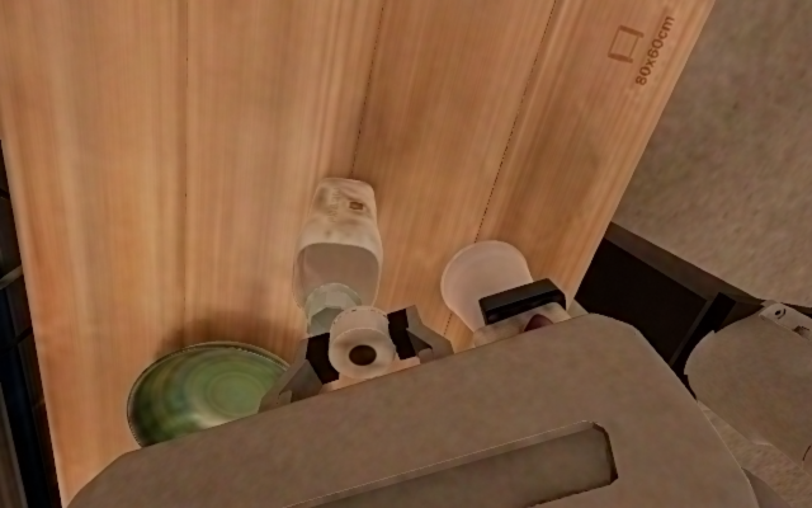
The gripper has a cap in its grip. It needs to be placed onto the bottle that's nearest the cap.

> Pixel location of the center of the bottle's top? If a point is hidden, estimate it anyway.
(331,326)

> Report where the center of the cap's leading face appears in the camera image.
(362,330)

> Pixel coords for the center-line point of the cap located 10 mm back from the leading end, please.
(362,344)

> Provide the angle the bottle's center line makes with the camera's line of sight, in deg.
35 degrees

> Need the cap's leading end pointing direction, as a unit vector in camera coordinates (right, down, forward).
[-0.11, -0.48, 0.87]

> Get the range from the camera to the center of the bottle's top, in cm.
19.4 cm

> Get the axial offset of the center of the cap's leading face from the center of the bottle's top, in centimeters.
0.44 cm

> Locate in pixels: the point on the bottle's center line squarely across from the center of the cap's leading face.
(331,331)

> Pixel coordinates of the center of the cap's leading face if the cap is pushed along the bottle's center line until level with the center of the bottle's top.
(362,325)

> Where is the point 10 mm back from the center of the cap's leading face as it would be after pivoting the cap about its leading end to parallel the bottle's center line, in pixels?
(362,343)

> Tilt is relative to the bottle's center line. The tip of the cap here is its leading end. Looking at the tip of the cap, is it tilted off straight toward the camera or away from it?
Toward
